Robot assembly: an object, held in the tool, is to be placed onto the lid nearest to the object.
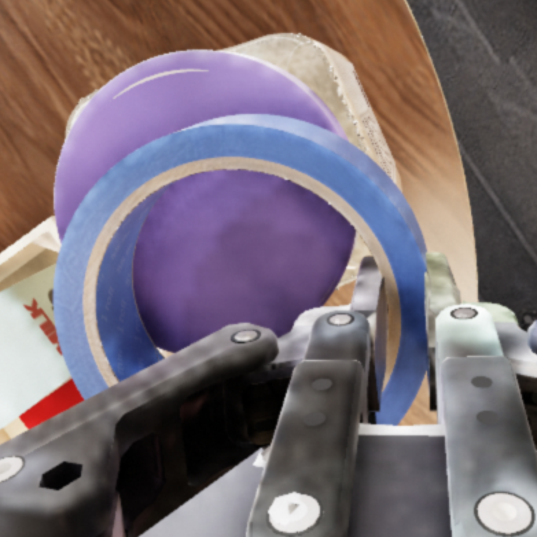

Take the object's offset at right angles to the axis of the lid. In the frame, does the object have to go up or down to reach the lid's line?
It has to go up in the frame.
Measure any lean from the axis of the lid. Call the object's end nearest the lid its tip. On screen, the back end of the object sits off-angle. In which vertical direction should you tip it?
Up
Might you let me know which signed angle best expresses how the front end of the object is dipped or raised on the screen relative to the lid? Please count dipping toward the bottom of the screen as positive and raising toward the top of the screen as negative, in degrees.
-4°
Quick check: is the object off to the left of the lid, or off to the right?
It's off to the right.
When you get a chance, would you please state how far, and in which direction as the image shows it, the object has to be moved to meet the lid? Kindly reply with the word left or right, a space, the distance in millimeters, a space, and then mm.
left 19 mm
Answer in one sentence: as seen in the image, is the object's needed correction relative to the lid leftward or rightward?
Its needed correction is leftward.
